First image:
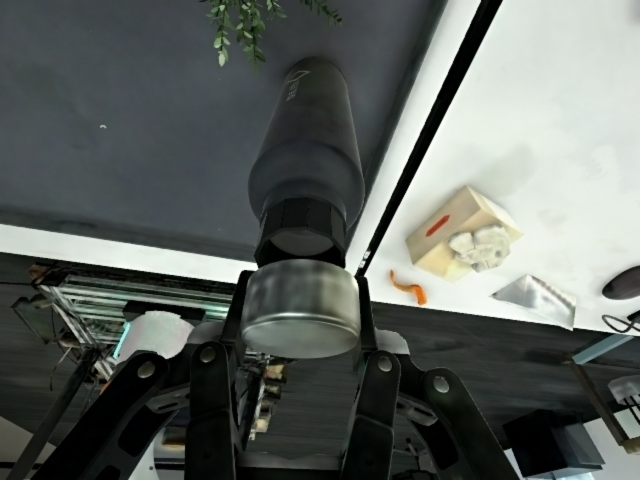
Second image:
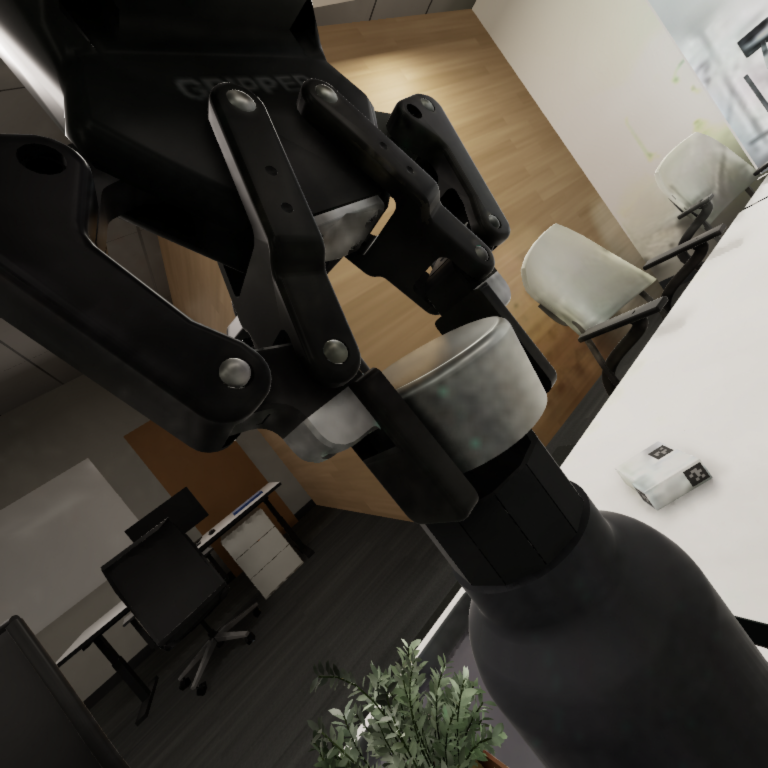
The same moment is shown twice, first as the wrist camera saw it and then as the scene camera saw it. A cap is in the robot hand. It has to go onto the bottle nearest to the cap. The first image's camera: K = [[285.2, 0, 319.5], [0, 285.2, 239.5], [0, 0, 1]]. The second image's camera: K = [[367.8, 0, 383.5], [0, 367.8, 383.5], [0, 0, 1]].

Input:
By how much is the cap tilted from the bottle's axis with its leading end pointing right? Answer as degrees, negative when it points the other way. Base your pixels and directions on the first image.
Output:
-1
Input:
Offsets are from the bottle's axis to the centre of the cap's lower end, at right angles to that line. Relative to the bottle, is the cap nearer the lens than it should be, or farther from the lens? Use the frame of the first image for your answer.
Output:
Farther
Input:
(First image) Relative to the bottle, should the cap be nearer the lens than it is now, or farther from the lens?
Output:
Nearer
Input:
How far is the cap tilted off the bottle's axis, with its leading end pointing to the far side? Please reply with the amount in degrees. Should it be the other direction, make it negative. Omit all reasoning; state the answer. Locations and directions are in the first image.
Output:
-9
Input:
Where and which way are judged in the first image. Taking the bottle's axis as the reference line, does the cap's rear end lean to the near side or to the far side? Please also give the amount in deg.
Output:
Far side, 9°
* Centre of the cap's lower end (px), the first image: (303, 289)
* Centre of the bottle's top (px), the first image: (300, 261)
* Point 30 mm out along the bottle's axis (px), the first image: (295, 316)
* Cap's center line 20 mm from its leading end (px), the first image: (301, 332)
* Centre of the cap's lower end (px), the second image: (461, 429)
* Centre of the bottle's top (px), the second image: (470, 469)
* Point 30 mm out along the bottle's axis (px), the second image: (411, 390)
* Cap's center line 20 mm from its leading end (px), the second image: (428, 370)
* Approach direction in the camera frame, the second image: [0.60, 0.80, 0.05]
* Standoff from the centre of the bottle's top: 12.3 mm
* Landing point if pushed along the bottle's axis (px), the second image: (486, 462)
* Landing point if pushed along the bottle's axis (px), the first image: (304, 269)
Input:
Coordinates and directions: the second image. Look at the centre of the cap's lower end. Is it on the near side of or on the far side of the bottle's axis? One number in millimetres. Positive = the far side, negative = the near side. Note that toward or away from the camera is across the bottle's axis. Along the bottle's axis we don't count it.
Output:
-2.6
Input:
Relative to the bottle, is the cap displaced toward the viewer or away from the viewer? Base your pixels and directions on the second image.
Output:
Toward the viewer
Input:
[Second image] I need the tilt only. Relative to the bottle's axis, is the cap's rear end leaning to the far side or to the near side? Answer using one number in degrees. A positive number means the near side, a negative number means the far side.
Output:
6
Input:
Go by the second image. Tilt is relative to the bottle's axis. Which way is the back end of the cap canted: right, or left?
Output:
It's canted right.
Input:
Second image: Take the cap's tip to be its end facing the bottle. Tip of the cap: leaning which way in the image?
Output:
Left
